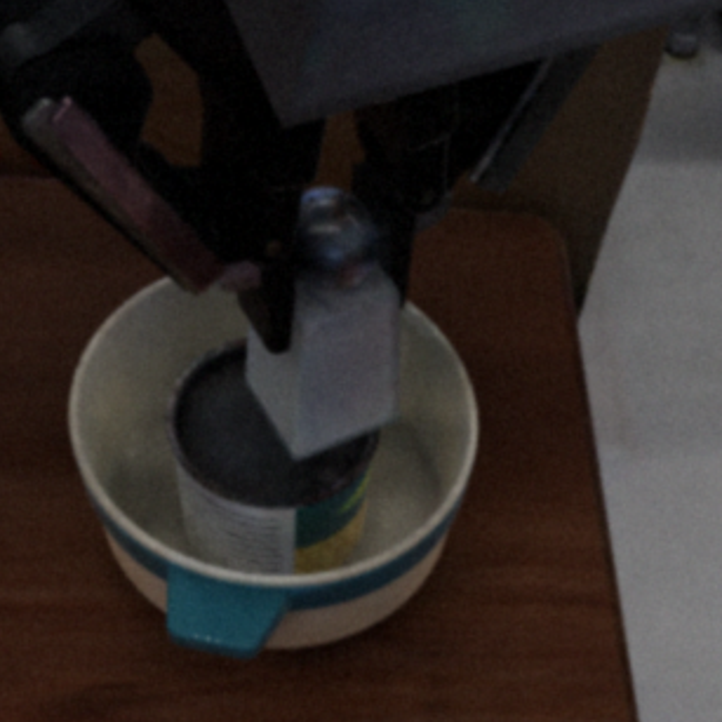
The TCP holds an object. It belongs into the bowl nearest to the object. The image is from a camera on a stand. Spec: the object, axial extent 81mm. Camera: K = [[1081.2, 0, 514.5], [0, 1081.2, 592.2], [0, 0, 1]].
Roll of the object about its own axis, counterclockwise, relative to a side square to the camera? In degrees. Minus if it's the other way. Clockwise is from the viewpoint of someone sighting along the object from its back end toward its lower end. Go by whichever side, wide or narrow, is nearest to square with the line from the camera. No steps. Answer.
29
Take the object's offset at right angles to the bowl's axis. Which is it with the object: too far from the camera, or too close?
Too close to the camera, 3 mm.
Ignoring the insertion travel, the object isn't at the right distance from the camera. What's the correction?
Move it farther from the camera.
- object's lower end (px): [323, 402]
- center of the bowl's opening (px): [281, 405]
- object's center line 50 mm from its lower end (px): [326, 289]
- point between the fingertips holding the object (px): [322, 307]
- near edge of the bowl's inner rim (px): [275, 575]
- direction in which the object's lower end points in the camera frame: [-0.17, 0.45, 0.87]
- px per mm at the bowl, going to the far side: 2.6
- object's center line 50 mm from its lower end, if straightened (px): [328, 289]
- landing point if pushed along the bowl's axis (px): [322, 415]
